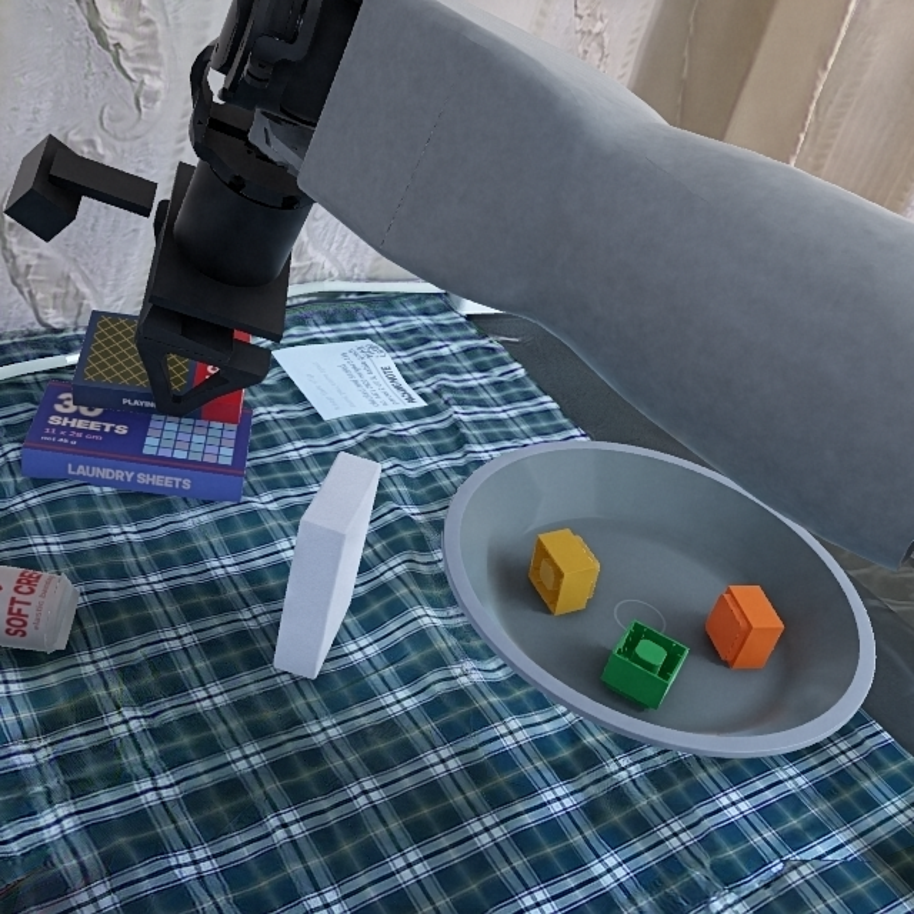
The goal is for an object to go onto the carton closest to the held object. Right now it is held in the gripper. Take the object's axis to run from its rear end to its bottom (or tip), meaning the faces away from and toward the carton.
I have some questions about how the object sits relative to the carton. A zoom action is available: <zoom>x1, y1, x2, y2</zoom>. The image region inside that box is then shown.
<zoom>0, 230, 460, 690</zoom>
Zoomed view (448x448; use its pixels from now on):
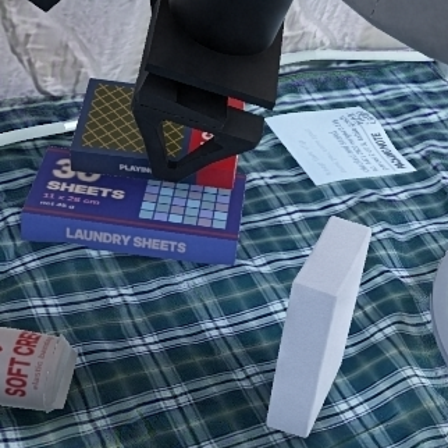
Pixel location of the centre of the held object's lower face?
[160, 144]
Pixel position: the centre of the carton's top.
[140, 191]
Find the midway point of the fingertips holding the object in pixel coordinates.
[169, 137]
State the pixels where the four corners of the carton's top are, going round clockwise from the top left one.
[47, 144], [247, 173], [238, 241], [19, 212]
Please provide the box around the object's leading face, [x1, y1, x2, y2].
[70, 98, 242, 191]
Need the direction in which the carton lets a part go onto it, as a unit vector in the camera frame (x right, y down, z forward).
[-0.22, 0.79, 0.57]
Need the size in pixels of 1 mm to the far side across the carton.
1.0
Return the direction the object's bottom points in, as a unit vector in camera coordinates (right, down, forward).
[-0.20, 0.63, 0.75]
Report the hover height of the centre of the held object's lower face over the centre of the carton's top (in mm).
12.5 mm
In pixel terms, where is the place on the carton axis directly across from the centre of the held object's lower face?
[142, 173]
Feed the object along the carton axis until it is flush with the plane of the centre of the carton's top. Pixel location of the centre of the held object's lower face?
[158, 161]
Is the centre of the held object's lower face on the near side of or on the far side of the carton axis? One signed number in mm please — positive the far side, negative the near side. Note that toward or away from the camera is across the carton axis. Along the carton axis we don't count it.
31.8
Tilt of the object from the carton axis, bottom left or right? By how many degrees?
Right, 3°
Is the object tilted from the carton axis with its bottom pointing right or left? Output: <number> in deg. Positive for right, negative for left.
3
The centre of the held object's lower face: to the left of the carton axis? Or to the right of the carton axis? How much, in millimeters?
Right, 8.6 mm
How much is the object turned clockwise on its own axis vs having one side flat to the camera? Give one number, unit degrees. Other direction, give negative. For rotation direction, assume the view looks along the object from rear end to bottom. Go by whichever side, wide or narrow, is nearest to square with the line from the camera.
7
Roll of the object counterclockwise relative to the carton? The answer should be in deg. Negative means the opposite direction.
0
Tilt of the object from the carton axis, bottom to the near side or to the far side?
Far side
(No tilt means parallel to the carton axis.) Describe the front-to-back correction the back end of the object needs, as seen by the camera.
Leaning away from the camera
